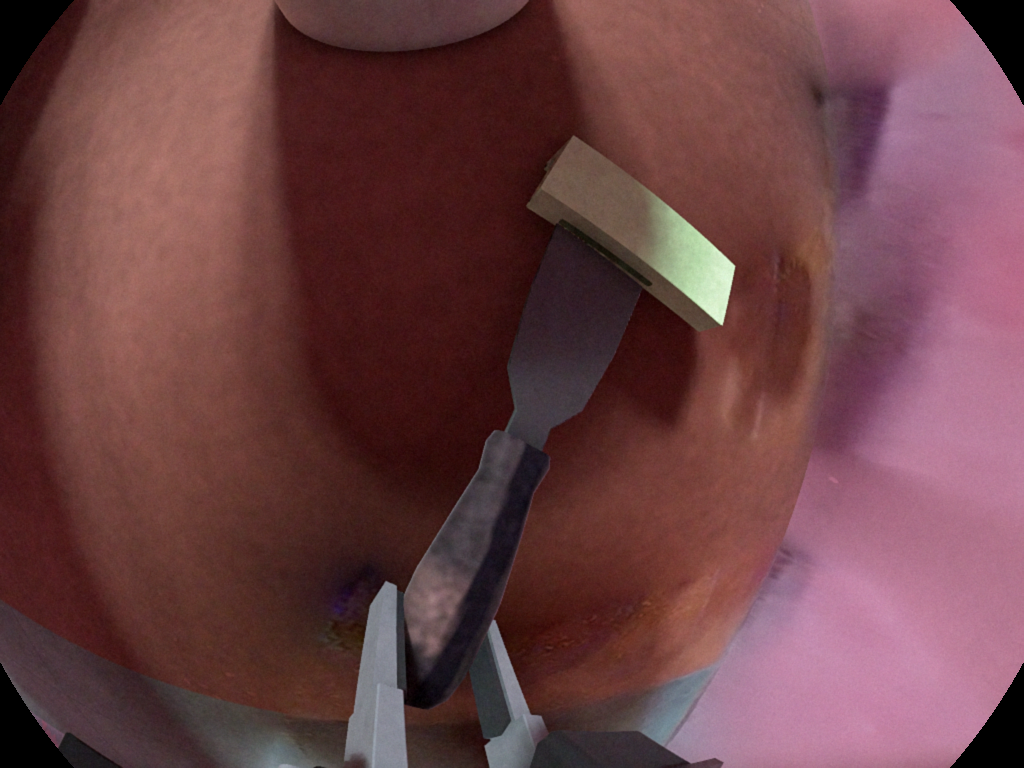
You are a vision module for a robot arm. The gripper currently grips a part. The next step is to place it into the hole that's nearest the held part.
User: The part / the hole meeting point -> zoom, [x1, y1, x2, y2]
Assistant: [280, 90, 790, 600]
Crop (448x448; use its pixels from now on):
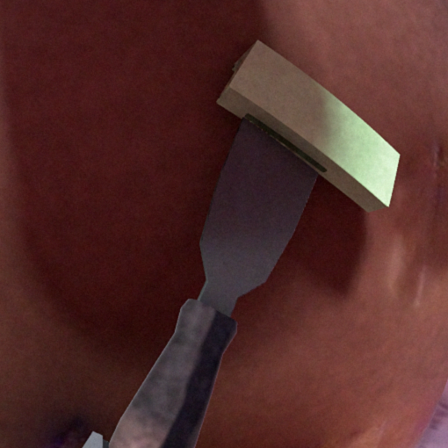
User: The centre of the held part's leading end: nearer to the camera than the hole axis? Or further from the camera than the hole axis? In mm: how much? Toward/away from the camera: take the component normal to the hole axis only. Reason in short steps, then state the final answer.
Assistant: Leading end at [282, 145], hole at [287, 143]
Gap along the axis ≈ 4.8 mm
Pushed straight in, it lands at [285, 138]
Its miss has a component of 3.3 px nearer to the camera
Scale that way ≈ 1.13 px/mm
Offset = 3.3 / 1.13 = 2.9 mm
So: Nearer, 2.9 mm
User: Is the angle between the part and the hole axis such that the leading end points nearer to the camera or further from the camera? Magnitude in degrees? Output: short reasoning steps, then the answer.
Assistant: If it were straight, the part would be seen about 54° from end-on
It's seen about 49° from end-on
Its back end leans 54 - 49 = 5° nearer to the camera, so its leading end points further from the camera
So: Further, 5°
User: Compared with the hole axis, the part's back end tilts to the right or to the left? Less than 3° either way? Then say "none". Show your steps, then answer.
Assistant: Leading end at [282, 145]
50 mm back along its center line: [249, 226]
If it were straight, that would be at [245, 229]
The difference has a component of 2.3 px to the right
At about 2.26 px/mm, that's 2.3 / 2.26 = 1.0 mm
Its back end leans asin(1.0 / 50) = 1° that way, so its leading end points to the left
So: none
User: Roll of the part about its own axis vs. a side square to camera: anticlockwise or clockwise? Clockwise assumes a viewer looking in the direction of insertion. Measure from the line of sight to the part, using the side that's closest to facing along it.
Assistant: Clockwise
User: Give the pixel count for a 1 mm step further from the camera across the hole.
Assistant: 1.1
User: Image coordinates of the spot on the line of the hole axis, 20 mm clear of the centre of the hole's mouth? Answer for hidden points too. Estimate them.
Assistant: [274, 173]
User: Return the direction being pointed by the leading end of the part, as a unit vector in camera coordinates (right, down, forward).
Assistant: [0.40, -0.86, 0.33]
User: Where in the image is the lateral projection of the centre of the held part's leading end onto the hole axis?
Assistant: [284, 150]
